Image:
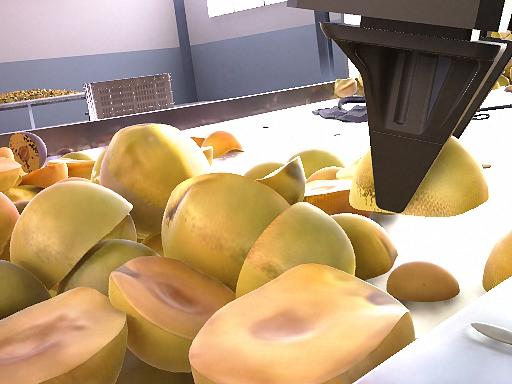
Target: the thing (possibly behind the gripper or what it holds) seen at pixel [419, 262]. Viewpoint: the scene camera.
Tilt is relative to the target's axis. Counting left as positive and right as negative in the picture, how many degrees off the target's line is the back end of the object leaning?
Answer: -5°
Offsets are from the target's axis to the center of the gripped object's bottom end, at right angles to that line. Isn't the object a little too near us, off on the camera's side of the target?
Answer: Yes
